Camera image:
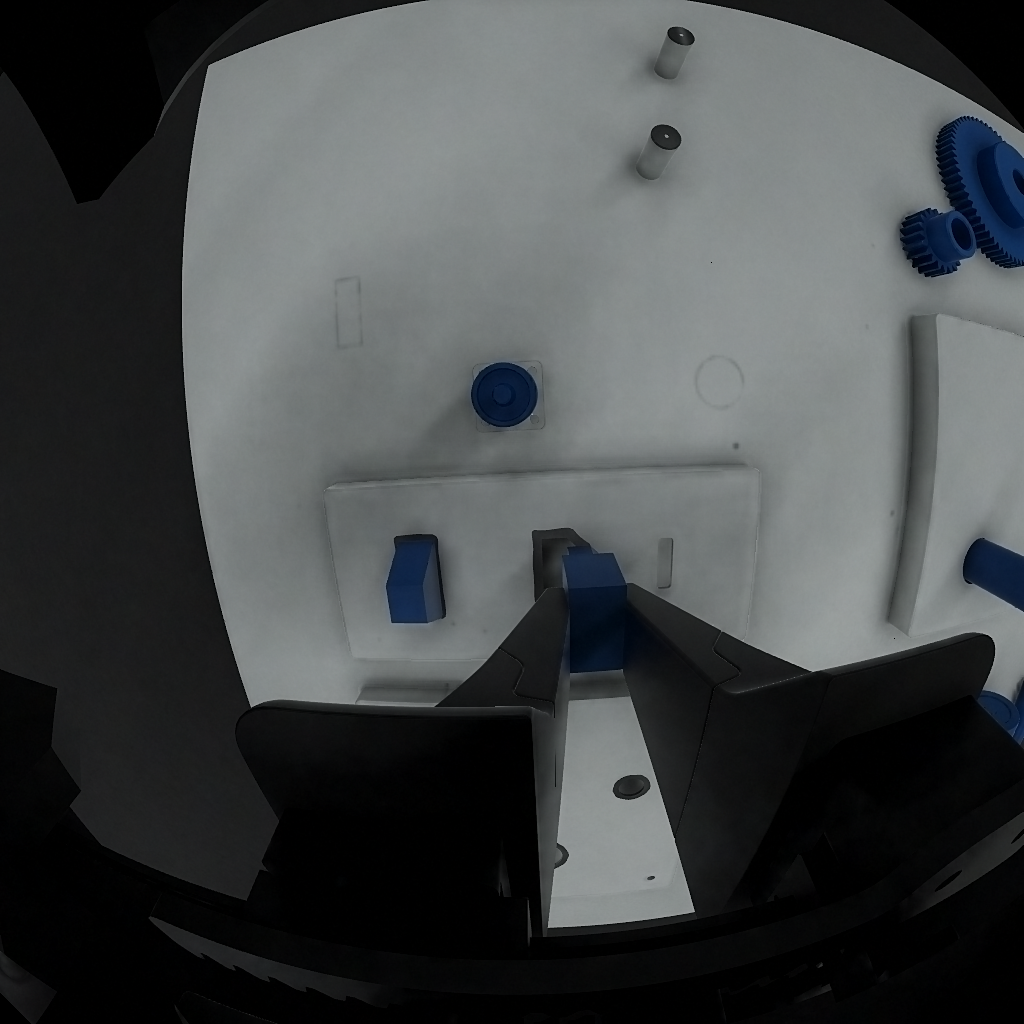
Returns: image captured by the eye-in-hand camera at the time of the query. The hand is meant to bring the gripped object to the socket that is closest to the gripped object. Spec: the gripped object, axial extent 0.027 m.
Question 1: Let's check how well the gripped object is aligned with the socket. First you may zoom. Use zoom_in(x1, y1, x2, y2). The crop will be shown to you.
zoom_in(500, 500, 680, 680)
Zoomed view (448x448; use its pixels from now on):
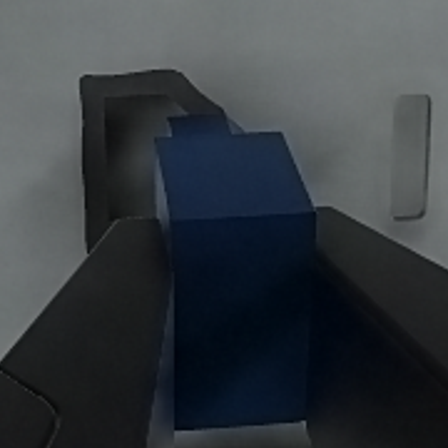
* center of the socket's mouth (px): (154, 179)
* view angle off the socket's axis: 20.8 degrees
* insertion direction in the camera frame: [0.04, -0.23, 0.97]
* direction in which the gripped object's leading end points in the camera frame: [0.02, -0.32, 0.95]
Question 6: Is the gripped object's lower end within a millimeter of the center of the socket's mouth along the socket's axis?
yes
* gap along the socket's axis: 1.0 mm
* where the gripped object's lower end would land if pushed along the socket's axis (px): (205, 185)
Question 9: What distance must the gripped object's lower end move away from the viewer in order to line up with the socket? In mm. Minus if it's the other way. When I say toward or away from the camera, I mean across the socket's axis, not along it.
-1.9
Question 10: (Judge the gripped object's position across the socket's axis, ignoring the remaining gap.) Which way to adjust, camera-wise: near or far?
Near.
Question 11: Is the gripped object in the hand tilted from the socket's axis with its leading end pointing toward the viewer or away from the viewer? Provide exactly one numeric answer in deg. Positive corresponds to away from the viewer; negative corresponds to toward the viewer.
-5.1
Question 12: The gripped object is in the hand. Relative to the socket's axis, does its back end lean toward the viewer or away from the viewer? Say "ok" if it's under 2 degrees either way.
away
